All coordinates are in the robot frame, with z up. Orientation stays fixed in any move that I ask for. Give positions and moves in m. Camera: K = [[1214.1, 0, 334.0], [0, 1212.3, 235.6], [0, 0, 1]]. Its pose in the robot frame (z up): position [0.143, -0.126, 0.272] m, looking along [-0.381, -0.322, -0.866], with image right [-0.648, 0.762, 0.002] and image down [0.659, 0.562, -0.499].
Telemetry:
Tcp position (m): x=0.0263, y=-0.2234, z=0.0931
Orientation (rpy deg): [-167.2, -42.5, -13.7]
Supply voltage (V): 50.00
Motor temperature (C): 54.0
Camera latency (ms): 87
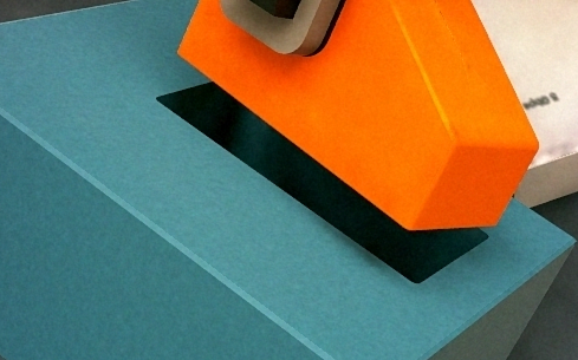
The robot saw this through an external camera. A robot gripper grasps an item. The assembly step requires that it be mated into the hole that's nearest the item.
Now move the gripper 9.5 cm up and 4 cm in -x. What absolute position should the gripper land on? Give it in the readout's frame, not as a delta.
x=-0.0137, y=-0.2234, z=0.1881

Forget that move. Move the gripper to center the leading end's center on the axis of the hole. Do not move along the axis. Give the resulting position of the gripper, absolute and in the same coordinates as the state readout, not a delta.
x=0.0208, y=-0.2255, z=0.0893
